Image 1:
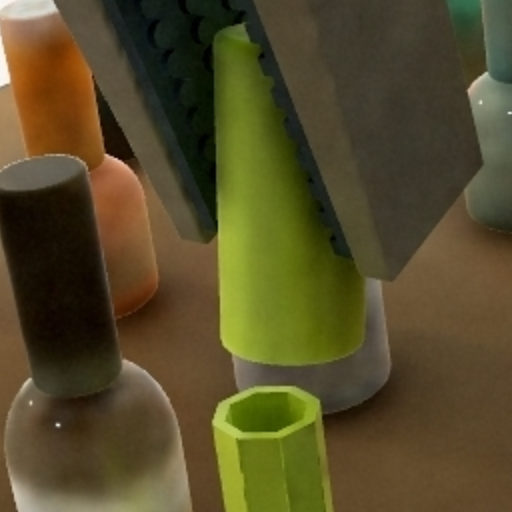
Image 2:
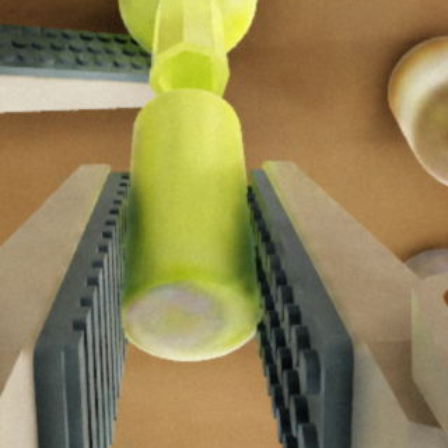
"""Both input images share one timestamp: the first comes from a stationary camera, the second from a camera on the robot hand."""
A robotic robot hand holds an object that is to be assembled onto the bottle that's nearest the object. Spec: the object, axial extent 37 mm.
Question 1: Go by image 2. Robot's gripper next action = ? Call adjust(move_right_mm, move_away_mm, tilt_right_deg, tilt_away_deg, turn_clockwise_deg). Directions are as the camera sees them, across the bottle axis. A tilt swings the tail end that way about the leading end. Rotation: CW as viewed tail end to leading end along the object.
adjust(0.5, -5.8, 0, -11, 0)
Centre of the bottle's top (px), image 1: (265, 411)
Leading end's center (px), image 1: (292, 343)
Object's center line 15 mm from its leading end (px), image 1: (292, 219)
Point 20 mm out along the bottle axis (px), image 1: (242, 258)
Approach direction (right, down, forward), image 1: [0.19, 0.86, 0.47]
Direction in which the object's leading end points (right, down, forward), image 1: [0.06, 0.93, 0.36]
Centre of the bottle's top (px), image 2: (189, 78)
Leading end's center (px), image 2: (187, 129)
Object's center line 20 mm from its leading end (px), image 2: (188, 220)
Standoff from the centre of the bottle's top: 6 mm
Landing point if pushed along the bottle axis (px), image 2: (186, 111)
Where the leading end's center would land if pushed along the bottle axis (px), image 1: (298, 390)
